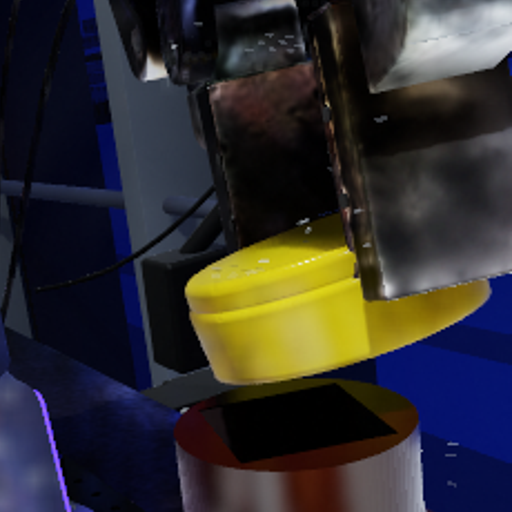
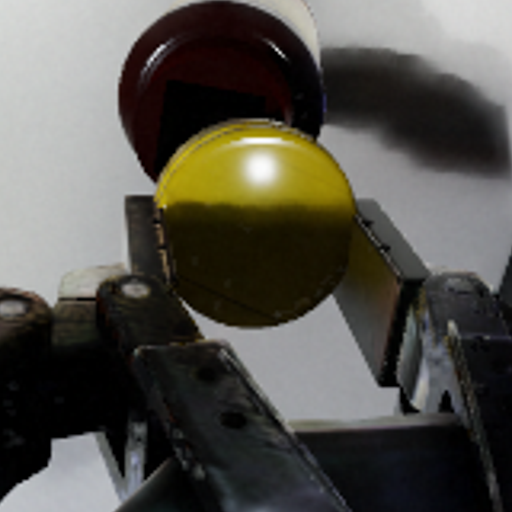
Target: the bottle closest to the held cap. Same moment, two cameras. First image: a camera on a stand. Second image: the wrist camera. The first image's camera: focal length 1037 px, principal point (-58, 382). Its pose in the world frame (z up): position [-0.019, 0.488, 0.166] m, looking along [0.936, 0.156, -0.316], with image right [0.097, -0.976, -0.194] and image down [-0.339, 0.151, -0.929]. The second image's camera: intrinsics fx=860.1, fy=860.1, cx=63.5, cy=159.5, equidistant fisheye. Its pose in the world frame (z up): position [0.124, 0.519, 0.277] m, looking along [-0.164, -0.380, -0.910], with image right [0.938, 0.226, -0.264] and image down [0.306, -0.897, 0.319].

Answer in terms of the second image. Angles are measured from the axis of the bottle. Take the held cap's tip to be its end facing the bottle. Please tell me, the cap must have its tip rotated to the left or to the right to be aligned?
To the right.
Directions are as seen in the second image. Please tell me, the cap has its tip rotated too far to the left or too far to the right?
Too far to the left.
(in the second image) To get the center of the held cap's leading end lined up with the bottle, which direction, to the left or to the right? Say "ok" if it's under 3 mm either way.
left
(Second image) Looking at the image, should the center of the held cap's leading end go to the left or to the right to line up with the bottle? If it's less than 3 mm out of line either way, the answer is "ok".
left
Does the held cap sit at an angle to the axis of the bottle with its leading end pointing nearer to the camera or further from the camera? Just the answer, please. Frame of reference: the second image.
further
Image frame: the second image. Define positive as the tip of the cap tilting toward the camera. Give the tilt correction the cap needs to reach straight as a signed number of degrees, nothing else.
11
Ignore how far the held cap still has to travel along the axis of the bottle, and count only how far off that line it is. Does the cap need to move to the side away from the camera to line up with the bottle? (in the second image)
No
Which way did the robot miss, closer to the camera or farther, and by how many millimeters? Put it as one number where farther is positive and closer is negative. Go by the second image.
+12.0 mm
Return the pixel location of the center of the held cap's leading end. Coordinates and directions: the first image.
(345, 331)
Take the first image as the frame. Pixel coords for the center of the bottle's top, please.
(291, 420)
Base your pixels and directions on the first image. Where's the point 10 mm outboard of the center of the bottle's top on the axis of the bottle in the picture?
(285, 354)
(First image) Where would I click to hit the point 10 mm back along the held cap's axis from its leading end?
(323, 268)
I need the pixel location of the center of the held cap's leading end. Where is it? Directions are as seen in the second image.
(248, 214)
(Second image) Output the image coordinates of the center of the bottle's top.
(208, 135)
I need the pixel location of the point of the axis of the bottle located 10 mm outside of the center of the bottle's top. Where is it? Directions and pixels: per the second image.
(203, 150)
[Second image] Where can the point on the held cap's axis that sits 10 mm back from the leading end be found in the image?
(255, 226)
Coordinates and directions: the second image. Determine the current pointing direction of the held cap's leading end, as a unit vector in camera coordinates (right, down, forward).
[0.07, -0.17, 0.98]
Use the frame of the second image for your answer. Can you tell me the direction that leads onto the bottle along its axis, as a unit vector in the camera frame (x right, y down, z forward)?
[0.26, -0.32, 0.91]
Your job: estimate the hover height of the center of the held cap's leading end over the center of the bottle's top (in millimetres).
7.5
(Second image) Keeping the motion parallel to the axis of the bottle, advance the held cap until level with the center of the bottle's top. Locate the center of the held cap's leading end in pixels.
(250, 201)
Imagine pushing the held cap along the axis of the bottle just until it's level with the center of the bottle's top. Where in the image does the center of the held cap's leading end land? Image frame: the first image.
(348, 378)
